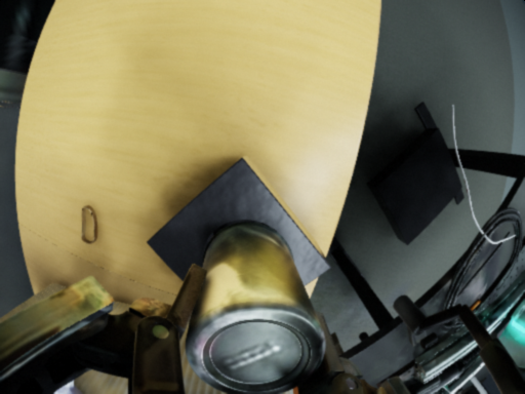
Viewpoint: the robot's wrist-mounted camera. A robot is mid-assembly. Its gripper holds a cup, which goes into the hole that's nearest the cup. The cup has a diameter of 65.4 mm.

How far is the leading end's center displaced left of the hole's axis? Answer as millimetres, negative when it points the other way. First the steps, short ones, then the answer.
Leading end at (248, 266), hole at (247, 261)
Gap along the axis ≈ 8.0 mm
Pushed straight in, it lands at (249, 261)
Its miss has a component of 2.0 px right
Scale that way ≈ 1.36 px/mm
Offset = 2.0 / 1.36 = 1.5 mm
So: -1.5
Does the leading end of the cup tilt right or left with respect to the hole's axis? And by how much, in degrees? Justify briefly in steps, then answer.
Leading end at (248, 266)
50 mm back along its center line: (251, 302)
If it were straight, that would be at (243, 313)
The difference has a component of 6.3 px right
At about 2.0 px/mm, that's 6.3 / 2.0 = 3.2 mm
Its rear end leans asin(3.2 / 50) = 4° that way, so its leading end points left
So: 4 degrees left
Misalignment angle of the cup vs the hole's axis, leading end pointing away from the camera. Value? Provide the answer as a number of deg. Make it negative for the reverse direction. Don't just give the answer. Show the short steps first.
Leading end at (248, 266)
50 mm back along its center line: (251, 302)
If it were straight, that would be at (243, 313)
The difference has a component of 11.5 px closer to the camera
At about 1.46 px/mm, that's 11.5 / 1.46 = 7.9 mm
Its rear end leans asin(7.9 / 50) = 9° that way, so its leading end points farther from the camera
So: +9
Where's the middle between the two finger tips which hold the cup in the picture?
(253, 302)
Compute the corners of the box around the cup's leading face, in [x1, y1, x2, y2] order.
[202, 221, 293, 305]
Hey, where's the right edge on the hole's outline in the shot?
(291, 265)
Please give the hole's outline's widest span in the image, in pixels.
88
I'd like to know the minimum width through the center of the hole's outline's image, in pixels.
76
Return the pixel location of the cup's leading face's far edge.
(244, 306)
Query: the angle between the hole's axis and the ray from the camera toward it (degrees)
29
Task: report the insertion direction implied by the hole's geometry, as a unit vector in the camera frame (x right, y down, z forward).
[-0.01, -0.21, 0.98]
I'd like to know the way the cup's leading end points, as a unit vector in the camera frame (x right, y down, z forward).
[-0.09, -0.06, 0.99]
